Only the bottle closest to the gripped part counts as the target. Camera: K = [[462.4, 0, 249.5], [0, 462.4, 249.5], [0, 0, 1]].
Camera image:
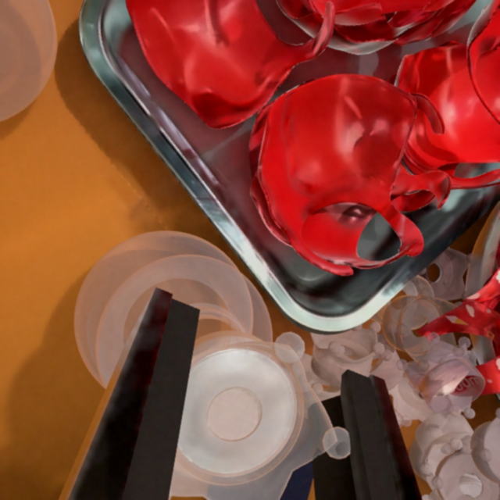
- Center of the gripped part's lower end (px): x=225, y=394
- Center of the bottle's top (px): x=205, y=363
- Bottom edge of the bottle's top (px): x=205, y=415
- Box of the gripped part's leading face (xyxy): [160, 330, 287, 457]
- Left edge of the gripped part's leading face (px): x=160, y=398
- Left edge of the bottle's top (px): x=152, y=368
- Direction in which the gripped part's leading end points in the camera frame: [-0.22, -0.06, 0.97]
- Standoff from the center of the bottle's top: 28.6 mm
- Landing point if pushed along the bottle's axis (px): x=205, y=369
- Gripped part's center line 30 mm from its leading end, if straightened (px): x=257, y=433
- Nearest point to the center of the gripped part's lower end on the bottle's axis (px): x=225, y=387
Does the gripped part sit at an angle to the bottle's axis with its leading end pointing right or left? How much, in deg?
Right, 5°
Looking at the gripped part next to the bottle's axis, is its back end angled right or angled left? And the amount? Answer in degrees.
Left, 5°
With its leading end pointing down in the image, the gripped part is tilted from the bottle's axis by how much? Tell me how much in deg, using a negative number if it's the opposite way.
-3
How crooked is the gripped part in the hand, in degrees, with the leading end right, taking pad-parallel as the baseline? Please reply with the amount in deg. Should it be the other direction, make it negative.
2
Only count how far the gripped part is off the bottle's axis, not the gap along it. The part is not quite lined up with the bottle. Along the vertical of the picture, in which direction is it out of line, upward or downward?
Downward
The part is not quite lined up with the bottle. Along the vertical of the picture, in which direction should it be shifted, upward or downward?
Upward
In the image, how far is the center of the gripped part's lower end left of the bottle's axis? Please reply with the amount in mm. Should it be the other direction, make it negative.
-0.3
